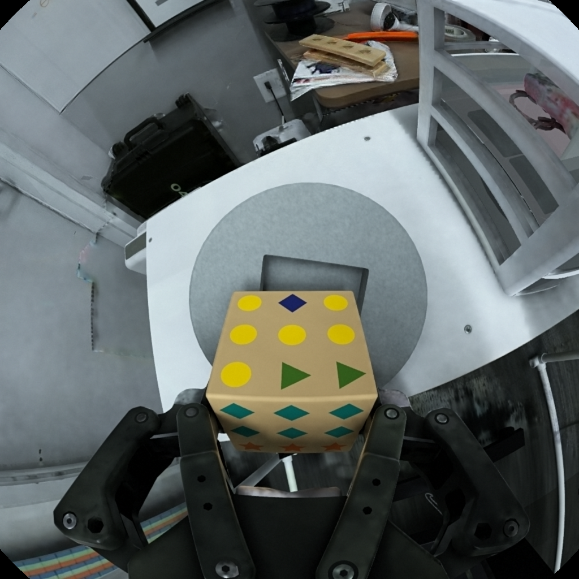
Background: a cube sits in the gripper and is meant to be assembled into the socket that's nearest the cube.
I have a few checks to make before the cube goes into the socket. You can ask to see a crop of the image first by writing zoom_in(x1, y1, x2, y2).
zoom_in(160, 190, 430, 460)
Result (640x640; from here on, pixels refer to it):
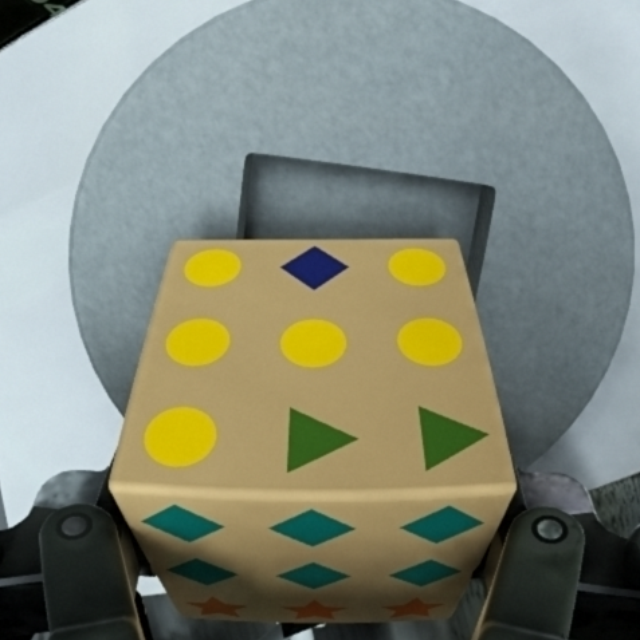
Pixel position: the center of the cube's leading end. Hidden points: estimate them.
(316, 336)
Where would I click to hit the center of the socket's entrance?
(355, 290)
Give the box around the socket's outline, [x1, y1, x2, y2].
[222, 151, 497, 411]
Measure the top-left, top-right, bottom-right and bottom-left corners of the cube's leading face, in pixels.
(172, 236), (458, 235), (427, 410), (207, 410)
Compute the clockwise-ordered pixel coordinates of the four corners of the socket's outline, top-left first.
(245, 151), (497, 186), (450, 411), (222, 383)
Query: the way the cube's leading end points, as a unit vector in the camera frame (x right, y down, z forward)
[0.02, -0.61, 0.80]
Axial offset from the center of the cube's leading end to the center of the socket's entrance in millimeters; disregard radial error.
14 mm
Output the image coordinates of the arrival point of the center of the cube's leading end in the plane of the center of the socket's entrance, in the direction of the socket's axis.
(318, 315)
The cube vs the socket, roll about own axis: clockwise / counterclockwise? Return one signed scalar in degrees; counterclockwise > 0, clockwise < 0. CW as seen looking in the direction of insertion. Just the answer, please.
8
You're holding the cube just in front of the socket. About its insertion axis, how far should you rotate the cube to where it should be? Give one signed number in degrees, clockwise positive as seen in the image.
+8°
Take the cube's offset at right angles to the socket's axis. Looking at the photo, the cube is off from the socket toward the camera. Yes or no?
No
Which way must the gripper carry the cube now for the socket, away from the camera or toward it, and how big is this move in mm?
Toward the camera, 6 mm.
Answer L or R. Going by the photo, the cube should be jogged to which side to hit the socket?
R
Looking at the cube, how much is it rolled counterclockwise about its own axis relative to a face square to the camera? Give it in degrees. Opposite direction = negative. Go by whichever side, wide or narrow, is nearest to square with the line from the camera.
1
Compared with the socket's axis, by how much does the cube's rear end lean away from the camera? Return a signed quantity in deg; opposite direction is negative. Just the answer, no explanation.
24
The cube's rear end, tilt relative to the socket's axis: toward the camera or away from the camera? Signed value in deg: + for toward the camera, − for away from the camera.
-24
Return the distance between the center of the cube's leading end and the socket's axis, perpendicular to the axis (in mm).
11 mm
